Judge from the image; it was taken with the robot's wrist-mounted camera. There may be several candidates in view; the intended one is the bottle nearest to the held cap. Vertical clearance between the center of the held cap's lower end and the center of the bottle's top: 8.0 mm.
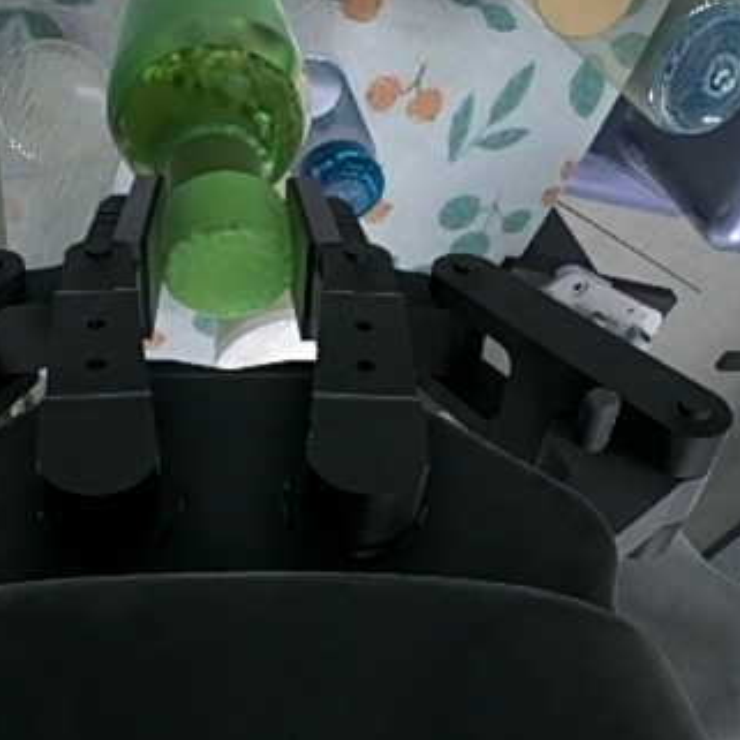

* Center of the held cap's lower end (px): (224, 221)
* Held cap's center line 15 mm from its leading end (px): (227, 265)
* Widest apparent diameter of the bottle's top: 106 px
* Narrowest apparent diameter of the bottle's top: 82 px
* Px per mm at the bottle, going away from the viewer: 3.2
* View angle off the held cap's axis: 40.6 degrees
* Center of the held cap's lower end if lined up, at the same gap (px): (218, 236)
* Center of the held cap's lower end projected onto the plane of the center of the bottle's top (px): (222, 199)
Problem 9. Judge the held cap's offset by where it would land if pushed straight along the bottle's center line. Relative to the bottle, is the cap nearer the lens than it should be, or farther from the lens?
Nearer
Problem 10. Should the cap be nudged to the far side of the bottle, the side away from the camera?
Yes
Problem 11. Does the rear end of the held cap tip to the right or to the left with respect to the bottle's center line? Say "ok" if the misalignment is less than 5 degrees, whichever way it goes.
ok
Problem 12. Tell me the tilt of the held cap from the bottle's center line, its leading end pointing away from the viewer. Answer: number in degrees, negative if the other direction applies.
-0.9
